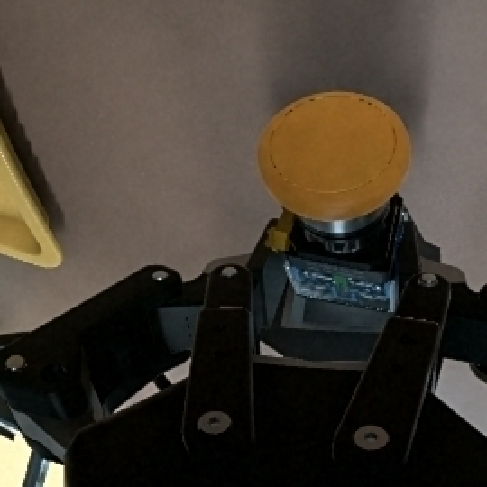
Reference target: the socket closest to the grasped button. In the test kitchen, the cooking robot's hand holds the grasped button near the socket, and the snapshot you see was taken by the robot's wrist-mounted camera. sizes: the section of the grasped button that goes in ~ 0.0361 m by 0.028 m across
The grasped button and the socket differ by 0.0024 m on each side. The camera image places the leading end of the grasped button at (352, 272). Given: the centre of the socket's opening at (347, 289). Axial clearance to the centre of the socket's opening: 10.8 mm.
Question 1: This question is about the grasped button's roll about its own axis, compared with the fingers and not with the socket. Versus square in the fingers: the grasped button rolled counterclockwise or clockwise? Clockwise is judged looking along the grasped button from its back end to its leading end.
Clockwise

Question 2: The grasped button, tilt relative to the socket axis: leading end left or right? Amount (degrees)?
Right, 1.2 degrees

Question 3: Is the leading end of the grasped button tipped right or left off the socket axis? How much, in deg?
Right, 1.2 degrees

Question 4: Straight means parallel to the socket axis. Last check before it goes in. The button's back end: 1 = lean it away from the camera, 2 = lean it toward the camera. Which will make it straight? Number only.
1

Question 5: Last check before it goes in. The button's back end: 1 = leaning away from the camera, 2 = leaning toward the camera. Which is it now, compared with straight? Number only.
2

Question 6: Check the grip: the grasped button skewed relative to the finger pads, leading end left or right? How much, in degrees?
Right, 1.7 degrees

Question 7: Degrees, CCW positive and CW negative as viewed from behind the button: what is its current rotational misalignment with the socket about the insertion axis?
-8.8°

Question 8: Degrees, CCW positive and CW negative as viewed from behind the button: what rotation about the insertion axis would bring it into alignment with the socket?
8.8°

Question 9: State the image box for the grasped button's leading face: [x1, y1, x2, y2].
[296, 232, 406, 314]

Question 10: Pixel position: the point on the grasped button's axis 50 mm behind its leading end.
(341, 200)

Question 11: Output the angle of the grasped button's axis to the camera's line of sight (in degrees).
24.8 degrees

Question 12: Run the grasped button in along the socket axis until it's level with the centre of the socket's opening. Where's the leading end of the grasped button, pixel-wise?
(354, 286)
